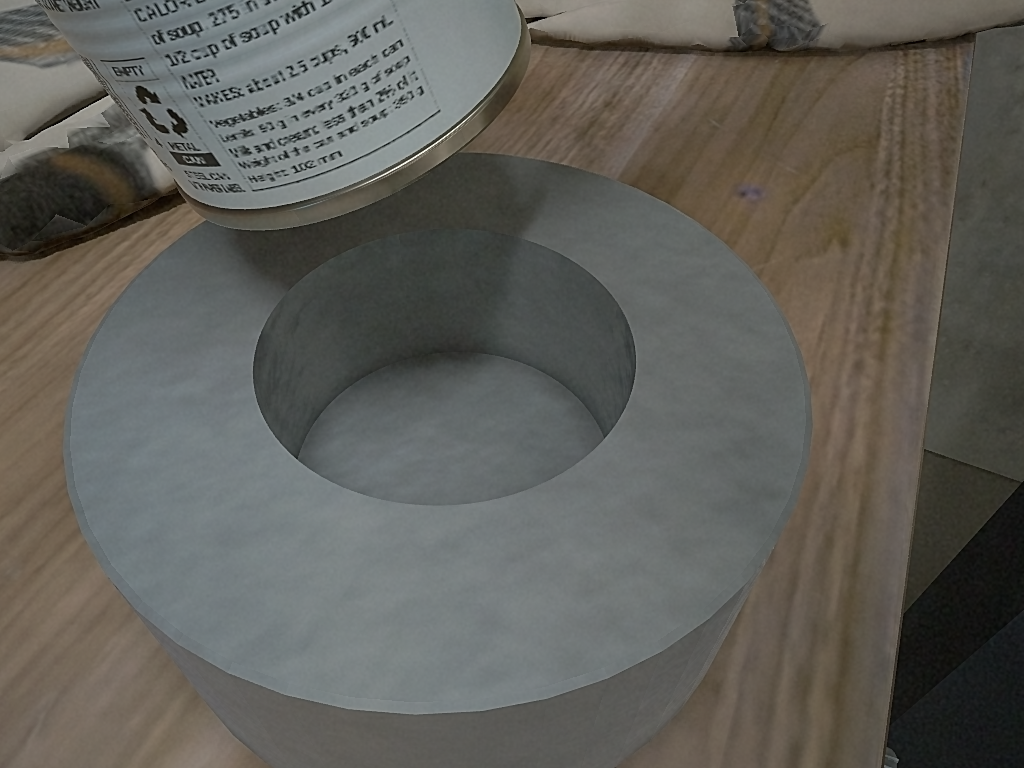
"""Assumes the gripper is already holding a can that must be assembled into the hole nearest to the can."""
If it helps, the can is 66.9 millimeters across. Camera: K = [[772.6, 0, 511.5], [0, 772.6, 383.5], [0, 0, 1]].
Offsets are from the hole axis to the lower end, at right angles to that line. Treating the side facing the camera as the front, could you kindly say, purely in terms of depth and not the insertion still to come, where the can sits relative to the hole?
Behind it

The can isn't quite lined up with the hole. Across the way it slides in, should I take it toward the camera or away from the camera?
toward

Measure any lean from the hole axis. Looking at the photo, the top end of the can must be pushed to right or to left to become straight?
right

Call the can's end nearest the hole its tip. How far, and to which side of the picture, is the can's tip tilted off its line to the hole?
19° to the right

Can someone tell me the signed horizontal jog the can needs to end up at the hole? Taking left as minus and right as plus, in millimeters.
+12.1 mm
